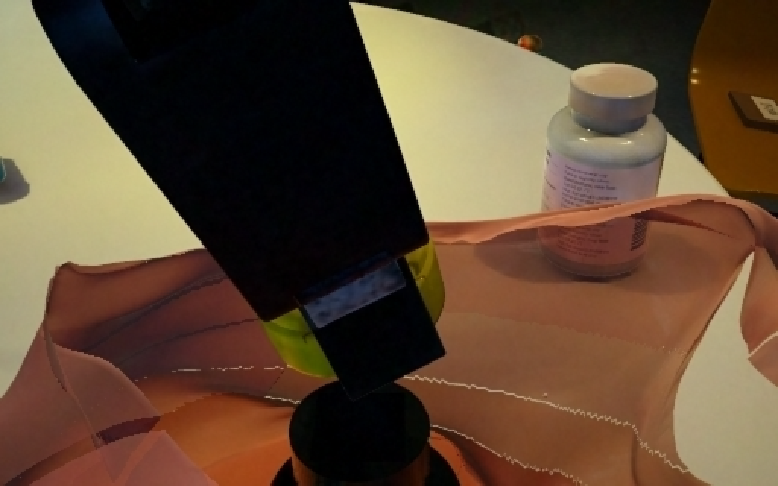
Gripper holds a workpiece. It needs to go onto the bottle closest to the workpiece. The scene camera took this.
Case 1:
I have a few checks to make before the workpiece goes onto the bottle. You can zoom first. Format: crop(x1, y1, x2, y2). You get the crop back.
crop(190, 146, 530, 486)
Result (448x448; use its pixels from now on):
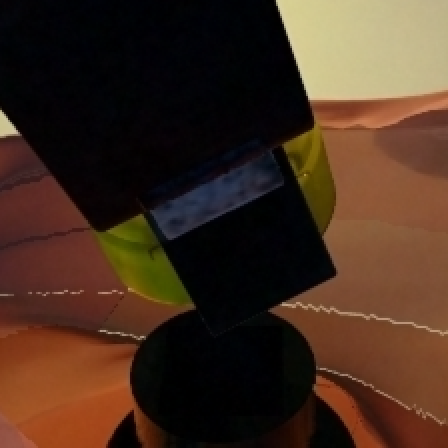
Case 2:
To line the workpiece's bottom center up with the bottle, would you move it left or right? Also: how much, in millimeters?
1.3 mm left
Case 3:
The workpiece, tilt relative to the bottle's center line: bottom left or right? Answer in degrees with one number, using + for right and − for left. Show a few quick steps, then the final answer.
Bottom at x=221, y=215
10 mm back along its center line: x=203, y=171
If it were straight, that would be at x=218, y=167
The difference has a component of 15.3 px left
At about 6.14 px/mm, that's 15.3 / 6.14 = 2.5 mm
Its rear end leans asin(2.5 / 10) = 14° that way, so its bottom points right
Answer: 14
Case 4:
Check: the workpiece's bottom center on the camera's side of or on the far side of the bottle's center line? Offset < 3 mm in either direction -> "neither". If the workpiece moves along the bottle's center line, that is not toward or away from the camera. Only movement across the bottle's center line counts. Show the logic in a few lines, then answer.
Bottom at x=221, y=215, bottle at x=223, y=368
Gap along the axis ≈ 26.5 mm
Pushed straight on, it lands at x=227, y=329
Its miss has a component of 39.0 px away from the camera
Scale that way ≈ 4.08 px/mm
Offset = 39.0 / 4.08 = 9.6 mm
Answer: far side
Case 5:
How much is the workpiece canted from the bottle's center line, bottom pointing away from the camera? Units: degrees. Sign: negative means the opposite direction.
3
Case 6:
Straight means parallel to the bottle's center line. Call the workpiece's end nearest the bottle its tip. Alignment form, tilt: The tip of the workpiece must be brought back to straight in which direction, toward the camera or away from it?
The tip must be brought back 3° toward the camera.
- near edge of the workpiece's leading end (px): x=228, y=300
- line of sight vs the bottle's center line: 43°
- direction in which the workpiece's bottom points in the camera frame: [0.27, 0.76, 0.59]
